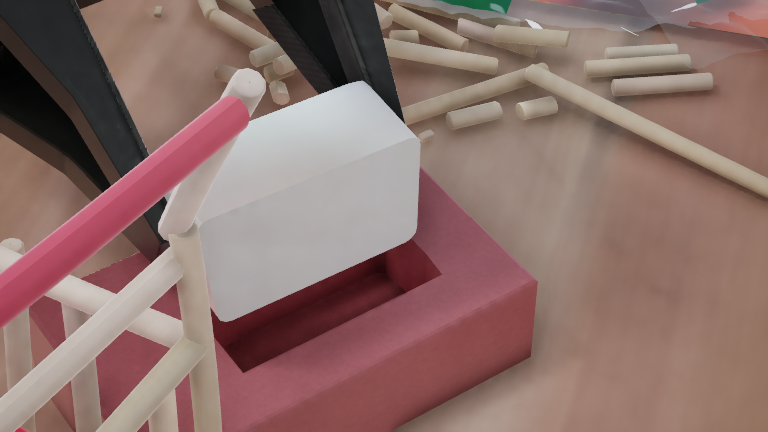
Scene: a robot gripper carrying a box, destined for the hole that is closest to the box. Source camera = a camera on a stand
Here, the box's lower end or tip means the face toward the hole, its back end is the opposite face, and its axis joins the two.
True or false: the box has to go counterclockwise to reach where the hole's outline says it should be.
True.
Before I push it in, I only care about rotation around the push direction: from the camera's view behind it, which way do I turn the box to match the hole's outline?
Counterclockwise
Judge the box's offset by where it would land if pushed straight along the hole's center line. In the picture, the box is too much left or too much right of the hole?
Too much left
